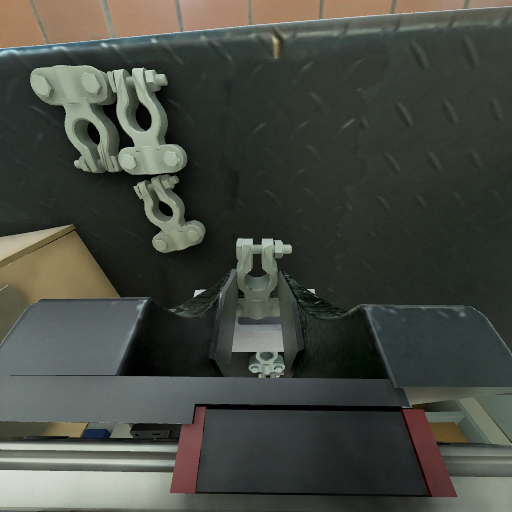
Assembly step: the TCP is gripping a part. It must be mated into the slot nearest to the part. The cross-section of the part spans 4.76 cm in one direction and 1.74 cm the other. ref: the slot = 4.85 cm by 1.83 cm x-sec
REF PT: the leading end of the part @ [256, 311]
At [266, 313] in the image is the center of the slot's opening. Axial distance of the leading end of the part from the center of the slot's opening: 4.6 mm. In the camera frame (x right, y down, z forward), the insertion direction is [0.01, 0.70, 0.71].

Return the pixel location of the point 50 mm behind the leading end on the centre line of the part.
[257, 256]
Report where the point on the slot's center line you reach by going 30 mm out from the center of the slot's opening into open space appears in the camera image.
[267, 291]
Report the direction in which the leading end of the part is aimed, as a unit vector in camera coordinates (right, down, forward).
[0.00, 0.85, 0.53]
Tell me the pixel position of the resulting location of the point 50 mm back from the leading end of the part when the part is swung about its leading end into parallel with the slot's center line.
[256, 268]
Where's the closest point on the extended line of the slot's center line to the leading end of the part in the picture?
[266, 310]
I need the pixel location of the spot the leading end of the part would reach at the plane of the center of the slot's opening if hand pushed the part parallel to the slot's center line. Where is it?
[256, 314]
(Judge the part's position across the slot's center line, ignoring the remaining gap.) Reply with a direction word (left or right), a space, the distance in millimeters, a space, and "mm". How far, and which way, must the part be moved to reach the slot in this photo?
right 7.5 mm
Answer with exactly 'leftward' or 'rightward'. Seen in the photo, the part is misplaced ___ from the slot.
leftward
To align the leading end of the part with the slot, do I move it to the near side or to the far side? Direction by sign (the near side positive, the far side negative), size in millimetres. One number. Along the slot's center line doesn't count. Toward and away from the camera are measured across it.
-1.0
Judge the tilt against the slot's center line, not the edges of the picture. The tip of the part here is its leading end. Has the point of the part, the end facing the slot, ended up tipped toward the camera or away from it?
Toward the camera
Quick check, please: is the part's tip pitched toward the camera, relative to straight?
Yes
